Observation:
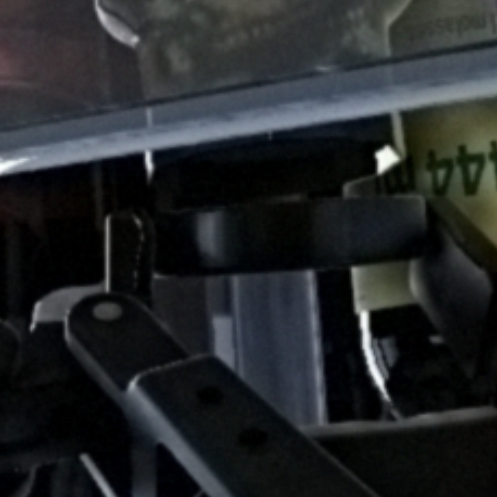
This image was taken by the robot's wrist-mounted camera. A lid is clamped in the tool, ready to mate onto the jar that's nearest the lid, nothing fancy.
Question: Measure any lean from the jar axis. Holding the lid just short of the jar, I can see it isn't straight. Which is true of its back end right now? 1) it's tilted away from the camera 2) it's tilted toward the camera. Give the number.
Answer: 1
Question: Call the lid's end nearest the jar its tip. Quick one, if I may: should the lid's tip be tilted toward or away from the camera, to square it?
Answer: Away
